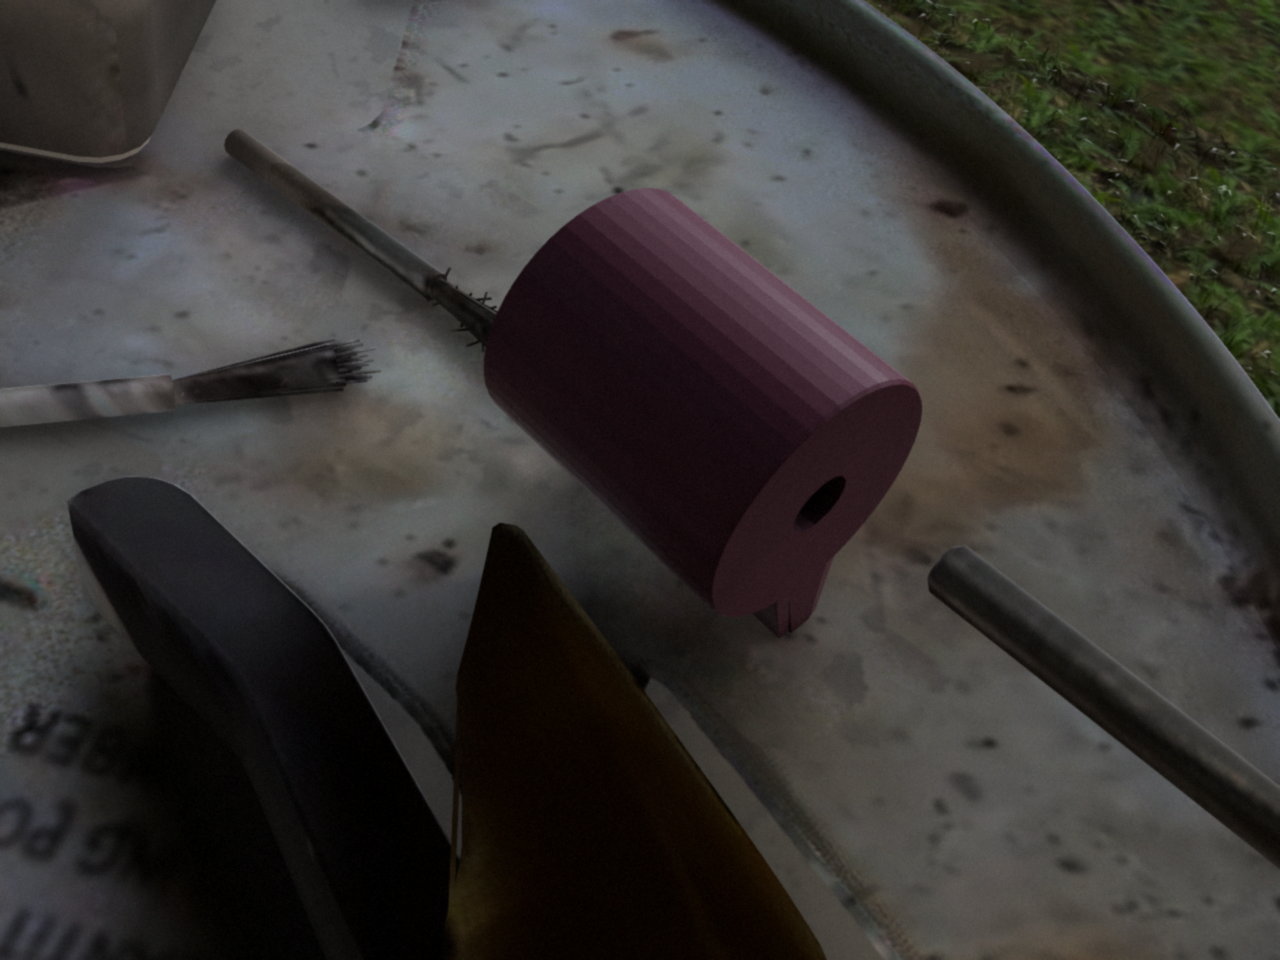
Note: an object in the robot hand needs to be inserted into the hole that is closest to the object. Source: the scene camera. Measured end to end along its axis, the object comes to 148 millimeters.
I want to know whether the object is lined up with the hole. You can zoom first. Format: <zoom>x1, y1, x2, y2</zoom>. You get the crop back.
<zoom>650, 290, 1100, 740</zoom>
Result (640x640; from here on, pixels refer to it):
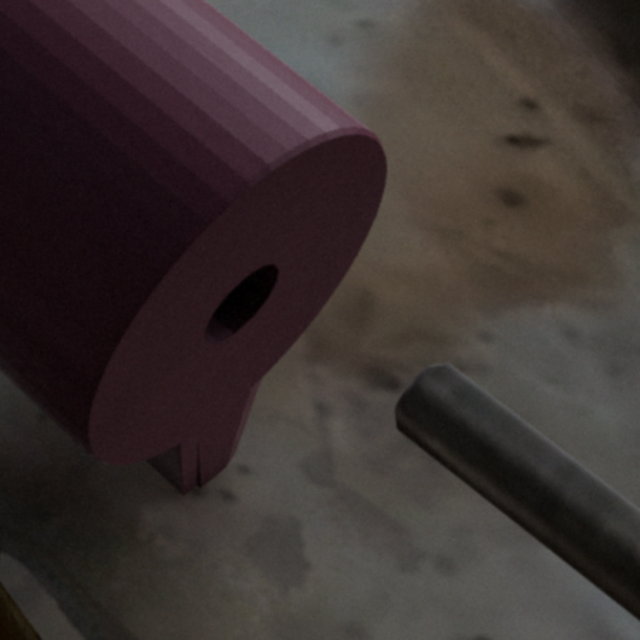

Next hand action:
Tilt the object's rear end 3° toward the viewer, pivoting on its leading end. Move the object 4.5 mm toward the bottom of the picture and 6.3 mm away from the viewer. Then guide it straight in.
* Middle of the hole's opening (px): [241, 304]
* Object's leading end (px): [412, 387]
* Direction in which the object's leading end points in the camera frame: [-0.69, -0.61, 0.38]
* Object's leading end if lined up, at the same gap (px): [393, 436]
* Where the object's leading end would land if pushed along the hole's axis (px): [255, 254]
